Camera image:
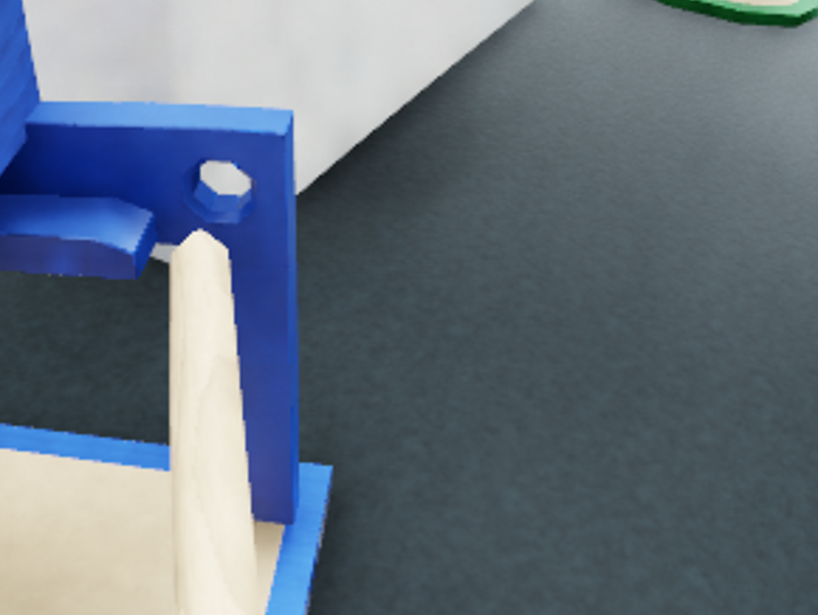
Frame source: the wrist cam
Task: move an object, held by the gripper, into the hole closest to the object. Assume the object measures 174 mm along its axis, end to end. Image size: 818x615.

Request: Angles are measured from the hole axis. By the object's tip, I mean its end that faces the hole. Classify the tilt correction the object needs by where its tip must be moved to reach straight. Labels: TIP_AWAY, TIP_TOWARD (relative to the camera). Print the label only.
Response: TIP_TOWARD
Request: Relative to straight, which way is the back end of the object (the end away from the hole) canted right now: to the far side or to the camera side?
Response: Camera side
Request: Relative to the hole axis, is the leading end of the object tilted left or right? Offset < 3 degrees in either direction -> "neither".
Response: left
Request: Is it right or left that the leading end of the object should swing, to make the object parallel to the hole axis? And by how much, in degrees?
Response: 12.3 degrees right
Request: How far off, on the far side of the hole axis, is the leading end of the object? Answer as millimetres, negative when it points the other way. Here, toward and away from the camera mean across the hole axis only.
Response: +0.3
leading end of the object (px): (199, 239)
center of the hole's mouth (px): (219, 191)
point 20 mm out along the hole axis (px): (187, 269)
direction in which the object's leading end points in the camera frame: [-0.07, -0.68, 0.73]
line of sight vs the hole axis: 36.5 degrees
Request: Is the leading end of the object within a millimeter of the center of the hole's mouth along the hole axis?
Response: no
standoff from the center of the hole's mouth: 12.6 mm
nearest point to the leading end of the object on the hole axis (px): (199, 238)
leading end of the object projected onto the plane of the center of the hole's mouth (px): (218, 192)
